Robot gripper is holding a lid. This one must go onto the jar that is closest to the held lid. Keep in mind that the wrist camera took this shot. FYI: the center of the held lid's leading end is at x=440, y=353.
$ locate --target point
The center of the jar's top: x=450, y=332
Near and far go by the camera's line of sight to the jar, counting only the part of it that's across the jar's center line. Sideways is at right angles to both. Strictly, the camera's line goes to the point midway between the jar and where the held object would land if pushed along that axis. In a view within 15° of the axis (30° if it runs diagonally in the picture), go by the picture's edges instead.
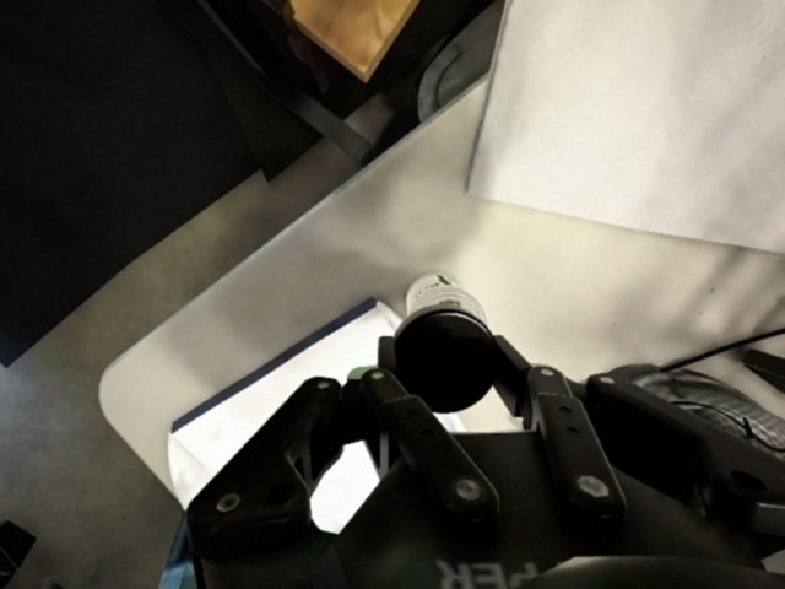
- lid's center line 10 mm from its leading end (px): x=444, y=361
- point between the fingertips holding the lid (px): x=438, y=352
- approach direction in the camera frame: [0.03, -0.16, 0.99]
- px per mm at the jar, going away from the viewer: 1.7
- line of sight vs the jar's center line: 17°
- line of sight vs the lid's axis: 21°
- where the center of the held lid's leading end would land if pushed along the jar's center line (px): x=435, y=337
